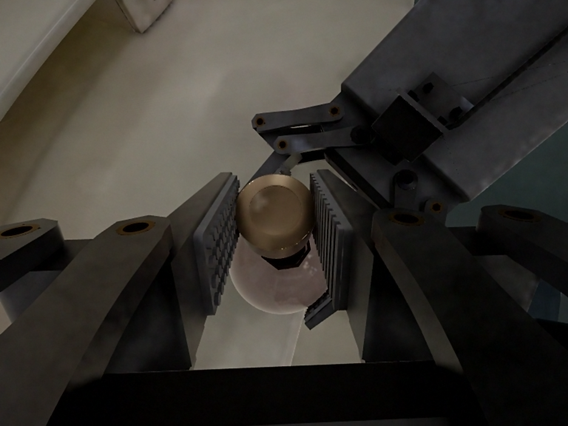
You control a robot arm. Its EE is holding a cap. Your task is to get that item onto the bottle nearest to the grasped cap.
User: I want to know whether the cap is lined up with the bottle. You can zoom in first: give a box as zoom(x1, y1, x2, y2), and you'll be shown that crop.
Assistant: zoom(200, 180, 350, 330)
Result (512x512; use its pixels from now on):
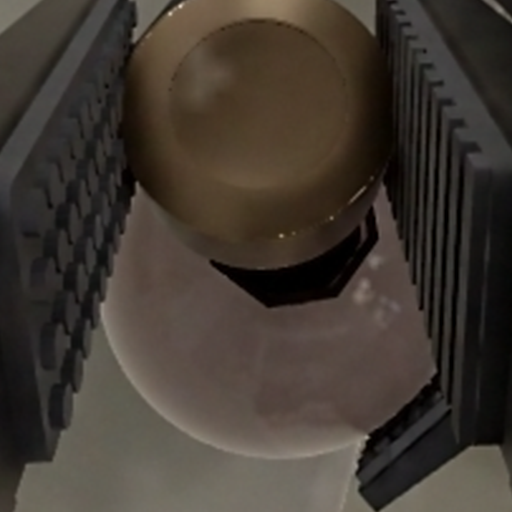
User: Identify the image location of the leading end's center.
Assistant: (261, 147)
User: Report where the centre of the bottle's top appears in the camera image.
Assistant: (290, 216)
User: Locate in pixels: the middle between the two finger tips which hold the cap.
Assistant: (258, 72)
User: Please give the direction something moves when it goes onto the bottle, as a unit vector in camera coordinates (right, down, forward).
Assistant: [-0.01, 0.22, 0.98]
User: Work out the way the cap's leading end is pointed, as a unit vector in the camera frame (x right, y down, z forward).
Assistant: [0.00, 0.36, 0.93]
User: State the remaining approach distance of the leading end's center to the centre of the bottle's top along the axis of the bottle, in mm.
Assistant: Hard to tell from nearly end-on: roughly 5 to 18 mm. A look from the side would settle it.
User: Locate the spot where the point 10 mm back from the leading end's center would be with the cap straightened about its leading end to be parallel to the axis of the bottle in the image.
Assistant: (259, 130)
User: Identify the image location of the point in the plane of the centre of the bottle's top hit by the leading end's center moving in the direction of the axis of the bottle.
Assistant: (264, 167)
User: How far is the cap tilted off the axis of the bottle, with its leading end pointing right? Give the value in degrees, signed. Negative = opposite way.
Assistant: 0
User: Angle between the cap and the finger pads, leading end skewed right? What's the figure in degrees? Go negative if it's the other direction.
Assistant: 0
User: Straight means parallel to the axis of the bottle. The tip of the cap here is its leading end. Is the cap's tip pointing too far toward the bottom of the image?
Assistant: Yes
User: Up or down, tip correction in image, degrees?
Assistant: Up 8°
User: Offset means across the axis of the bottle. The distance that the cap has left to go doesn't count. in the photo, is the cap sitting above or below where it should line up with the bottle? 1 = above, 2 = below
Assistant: 1
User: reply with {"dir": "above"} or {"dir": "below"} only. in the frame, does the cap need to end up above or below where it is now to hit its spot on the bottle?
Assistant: {"dir": "below"}
